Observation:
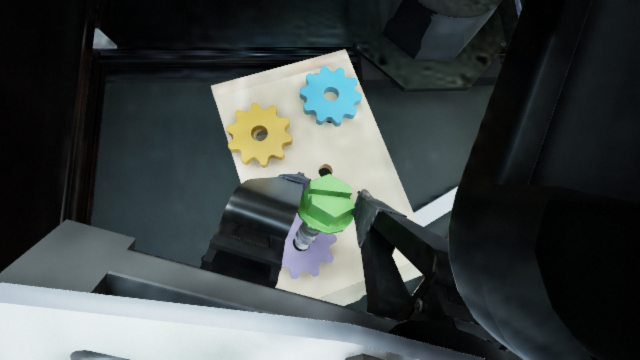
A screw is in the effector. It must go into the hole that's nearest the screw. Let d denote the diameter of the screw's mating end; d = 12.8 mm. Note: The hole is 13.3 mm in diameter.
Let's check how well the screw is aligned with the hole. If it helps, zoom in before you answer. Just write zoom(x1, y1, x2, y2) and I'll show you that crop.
zoom(260, 190, 360, 290)
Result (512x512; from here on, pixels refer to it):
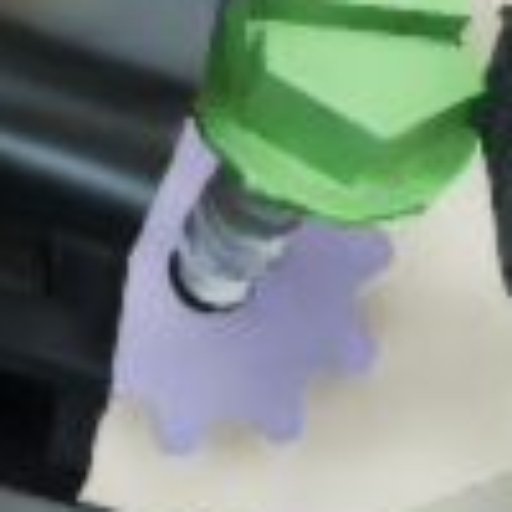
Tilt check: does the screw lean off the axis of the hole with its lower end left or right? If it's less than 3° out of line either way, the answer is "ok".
left
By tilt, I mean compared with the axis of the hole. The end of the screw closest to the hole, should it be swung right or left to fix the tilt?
It should be swung right.
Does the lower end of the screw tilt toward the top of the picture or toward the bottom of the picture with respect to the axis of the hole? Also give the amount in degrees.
down, 23°
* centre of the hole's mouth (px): (213,267)
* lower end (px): (216,266)
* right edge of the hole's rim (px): (258,267)
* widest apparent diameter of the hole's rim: 93 px
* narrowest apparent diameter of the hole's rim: 88 px
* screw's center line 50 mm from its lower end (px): (345,72)
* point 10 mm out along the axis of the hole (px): (214,265)
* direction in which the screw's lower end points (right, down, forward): [-0.32, 0.57, 0.75]
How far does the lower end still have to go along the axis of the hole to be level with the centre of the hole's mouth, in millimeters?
Hard to tell when looking along the axis: roughly 21 to 46 mm. A look from the side would settle it.
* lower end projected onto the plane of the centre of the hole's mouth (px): (213,271)
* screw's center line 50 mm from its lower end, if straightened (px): (223,253)
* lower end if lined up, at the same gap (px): (215,262)
